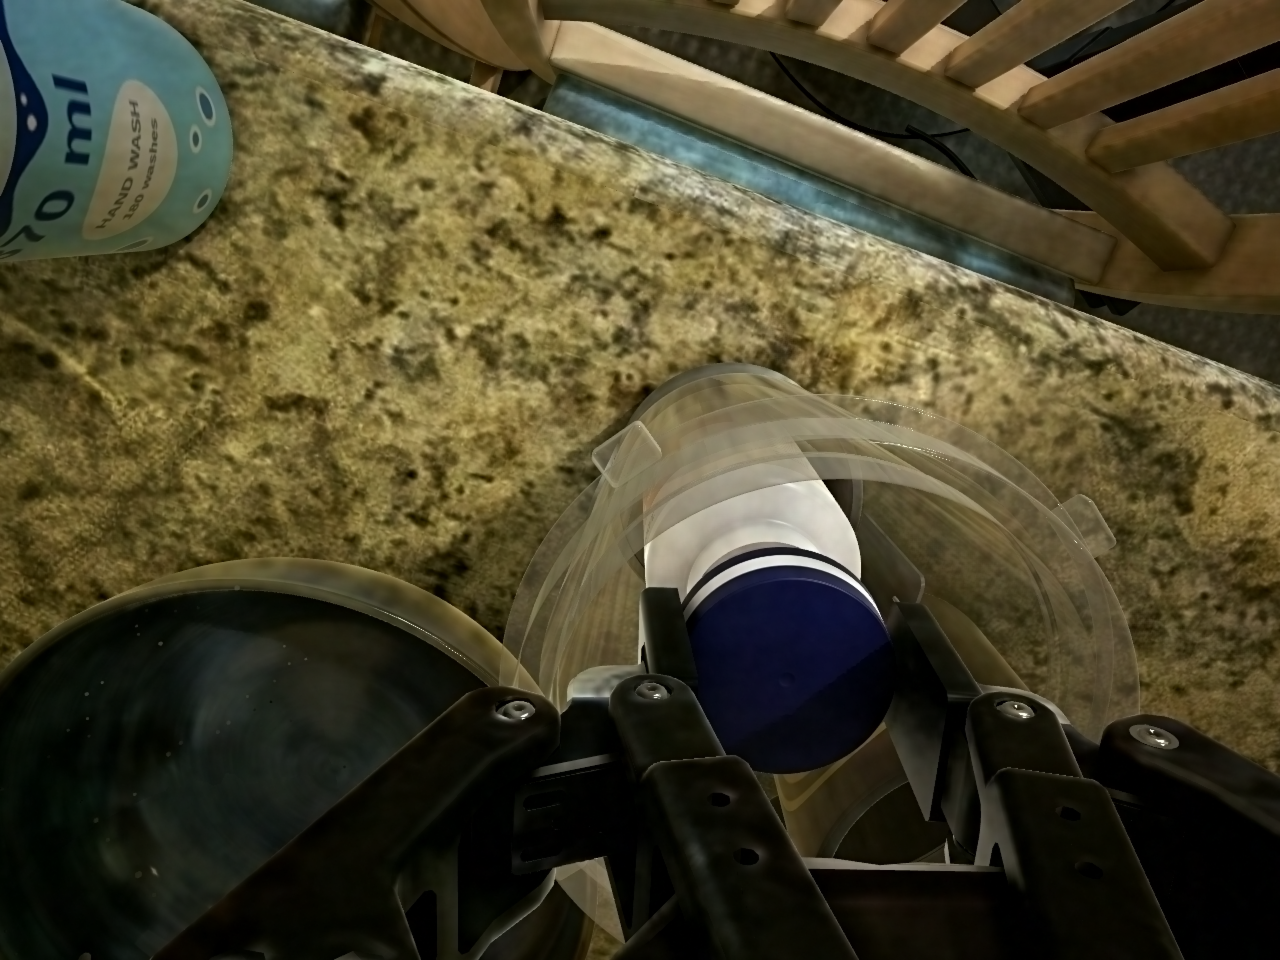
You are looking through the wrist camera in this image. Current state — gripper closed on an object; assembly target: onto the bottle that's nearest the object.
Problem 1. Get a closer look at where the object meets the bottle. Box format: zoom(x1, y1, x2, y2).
zoom(620, 460, 940, 780)
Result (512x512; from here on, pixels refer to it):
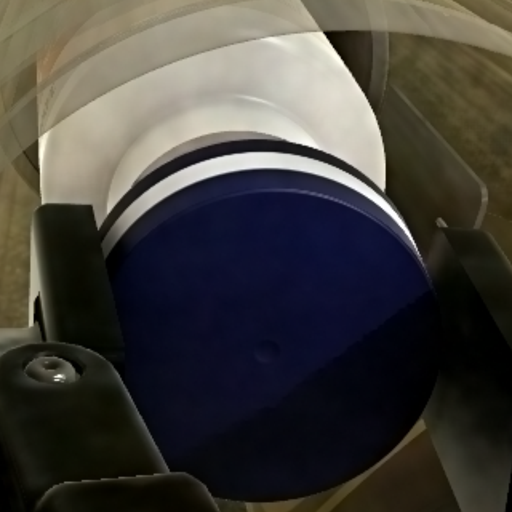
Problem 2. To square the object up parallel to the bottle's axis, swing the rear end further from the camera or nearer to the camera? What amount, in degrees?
0°
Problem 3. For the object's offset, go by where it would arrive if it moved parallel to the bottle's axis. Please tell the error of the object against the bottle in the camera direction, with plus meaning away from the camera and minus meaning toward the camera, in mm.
-1.7 mm
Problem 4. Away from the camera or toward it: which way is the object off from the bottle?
toward
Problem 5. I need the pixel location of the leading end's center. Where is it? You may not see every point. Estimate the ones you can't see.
(249, 295)
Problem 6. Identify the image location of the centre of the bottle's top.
(232, 244)
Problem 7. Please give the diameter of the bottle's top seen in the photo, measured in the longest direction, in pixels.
242 px
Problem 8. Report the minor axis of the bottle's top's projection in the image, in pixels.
219 px
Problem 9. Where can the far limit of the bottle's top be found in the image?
(266, 347)
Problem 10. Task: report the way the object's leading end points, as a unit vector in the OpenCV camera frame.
[0.00, -0.29, 0.96]
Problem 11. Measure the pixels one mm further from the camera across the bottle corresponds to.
7.0
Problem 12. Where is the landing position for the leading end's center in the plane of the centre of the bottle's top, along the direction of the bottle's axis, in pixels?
(229, 233)
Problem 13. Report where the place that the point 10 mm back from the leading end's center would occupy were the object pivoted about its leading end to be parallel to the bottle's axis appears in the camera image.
(262, 336)
